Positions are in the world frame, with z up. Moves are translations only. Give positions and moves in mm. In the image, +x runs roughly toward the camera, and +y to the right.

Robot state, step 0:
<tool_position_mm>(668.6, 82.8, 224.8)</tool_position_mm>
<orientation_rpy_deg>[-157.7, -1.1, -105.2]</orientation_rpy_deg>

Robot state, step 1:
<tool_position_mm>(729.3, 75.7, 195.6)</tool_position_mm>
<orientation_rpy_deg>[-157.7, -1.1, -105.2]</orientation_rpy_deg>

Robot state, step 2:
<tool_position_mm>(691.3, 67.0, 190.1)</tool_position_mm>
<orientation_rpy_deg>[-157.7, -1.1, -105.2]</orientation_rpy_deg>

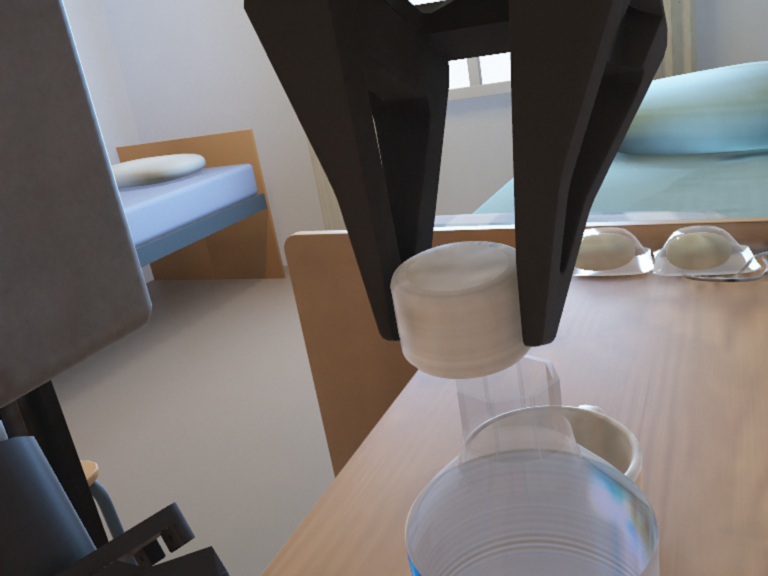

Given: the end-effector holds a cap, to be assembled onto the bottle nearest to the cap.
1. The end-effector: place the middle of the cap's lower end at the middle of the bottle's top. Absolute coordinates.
(688.4, 73.7, 180.5)

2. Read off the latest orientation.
[-157.7, -1.1, -105.2]

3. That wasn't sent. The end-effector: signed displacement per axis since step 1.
(-38.0, -8.7, -5.5)
